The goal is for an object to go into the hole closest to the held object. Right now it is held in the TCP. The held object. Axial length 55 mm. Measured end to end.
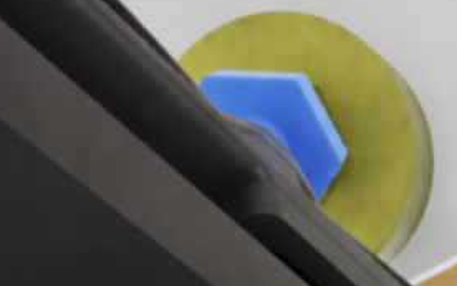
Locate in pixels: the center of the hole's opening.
[266, 153]
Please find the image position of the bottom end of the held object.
[260, 147]
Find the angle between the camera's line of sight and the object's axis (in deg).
17.7
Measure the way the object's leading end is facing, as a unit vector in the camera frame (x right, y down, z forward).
[0.17, -0.11, 0.98]
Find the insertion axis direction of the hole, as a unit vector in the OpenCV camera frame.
[0.34, 0.17, 0.93]
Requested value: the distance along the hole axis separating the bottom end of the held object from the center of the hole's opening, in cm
1.93
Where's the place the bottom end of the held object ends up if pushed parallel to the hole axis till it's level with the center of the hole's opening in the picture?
[285, 152]
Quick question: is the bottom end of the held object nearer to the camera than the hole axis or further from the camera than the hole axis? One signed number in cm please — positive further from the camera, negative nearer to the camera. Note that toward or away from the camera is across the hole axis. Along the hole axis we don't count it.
-0.59
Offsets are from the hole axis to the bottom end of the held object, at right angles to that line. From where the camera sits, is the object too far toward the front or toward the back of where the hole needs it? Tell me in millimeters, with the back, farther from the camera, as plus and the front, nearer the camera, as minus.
-5.9 mm
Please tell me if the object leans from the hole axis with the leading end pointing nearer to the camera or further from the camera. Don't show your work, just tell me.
Further
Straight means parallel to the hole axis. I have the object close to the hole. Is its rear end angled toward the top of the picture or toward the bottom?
Bottom
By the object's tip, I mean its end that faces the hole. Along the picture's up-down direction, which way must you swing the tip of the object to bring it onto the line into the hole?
Downward
